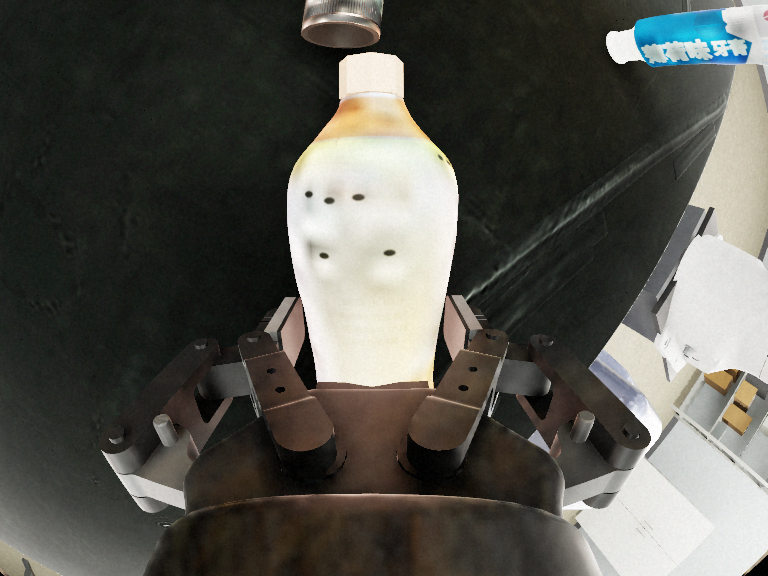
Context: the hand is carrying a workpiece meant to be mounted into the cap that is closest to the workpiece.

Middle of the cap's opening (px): [340, 35]
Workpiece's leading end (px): [371, 62]
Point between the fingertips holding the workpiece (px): [373, 316]
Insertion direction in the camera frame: [0.08, -0.93, -0.36]
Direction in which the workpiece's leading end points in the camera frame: [0.00, -0.94, -0.35]
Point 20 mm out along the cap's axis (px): [335, 81]
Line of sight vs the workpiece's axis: 72°
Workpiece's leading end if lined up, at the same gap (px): [337, 58]
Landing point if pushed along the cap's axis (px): [373, 39]
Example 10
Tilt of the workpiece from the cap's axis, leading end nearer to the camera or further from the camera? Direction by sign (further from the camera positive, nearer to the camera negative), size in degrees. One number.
1
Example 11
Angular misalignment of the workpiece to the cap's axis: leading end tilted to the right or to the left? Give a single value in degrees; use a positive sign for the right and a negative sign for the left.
-5
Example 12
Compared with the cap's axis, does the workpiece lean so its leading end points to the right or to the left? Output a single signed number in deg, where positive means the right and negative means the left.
-5
